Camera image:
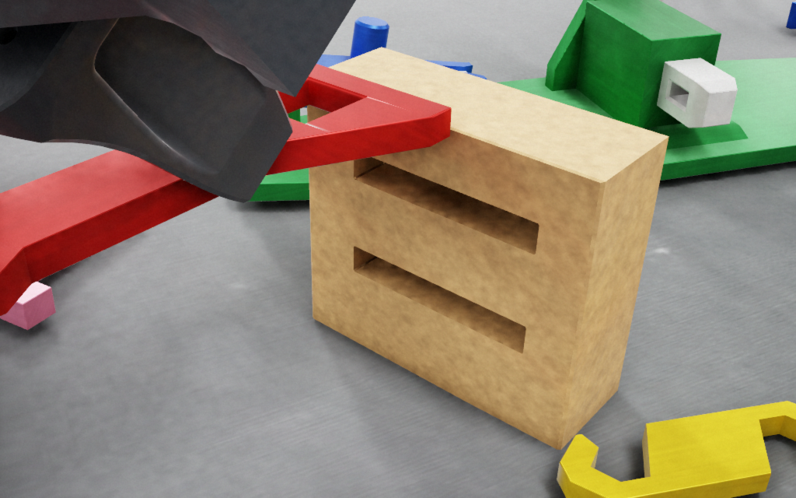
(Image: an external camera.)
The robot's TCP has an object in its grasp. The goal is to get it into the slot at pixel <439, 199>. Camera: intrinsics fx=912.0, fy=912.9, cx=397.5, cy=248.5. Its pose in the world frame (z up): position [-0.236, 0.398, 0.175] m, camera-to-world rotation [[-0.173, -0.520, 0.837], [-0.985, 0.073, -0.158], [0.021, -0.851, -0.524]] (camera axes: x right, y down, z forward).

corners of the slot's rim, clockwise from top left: (353, 150), (539, 224), (535, 255), (353, 178)
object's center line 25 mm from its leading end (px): (293, 119)
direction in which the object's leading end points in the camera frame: [0.63, -0.39, 0.67]
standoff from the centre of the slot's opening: 0.34 cm
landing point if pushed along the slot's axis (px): (368, 88)

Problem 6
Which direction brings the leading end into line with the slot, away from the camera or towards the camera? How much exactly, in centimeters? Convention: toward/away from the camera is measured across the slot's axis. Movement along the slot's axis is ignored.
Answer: 0.53 cm towards

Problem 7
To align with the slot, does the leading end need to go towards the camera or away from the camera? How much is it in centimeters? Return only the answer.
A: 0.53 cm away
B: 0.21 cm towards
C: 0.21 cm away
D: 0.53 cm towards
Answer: D

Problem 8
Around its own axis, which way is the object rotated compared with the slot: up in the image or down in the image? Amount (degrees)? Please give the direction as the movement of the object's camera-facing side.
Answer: 1 degree up

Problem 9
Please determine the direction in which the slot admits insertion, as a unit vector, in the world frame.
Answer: [0.65, -0.76, 0.00]

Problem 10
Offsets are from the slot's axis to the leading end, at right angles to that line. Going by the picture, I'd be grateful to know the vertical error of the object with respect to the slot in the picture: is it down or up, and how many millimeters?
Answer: Up, 34.9 mm

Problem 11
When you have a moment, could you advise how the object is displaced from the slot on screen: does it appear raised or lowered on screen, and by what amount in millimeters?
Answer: Raised, 34.9 mm

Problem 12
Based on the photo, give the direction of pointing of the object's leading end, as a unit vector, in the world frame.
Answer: [0.66, -0.75, 0.00]
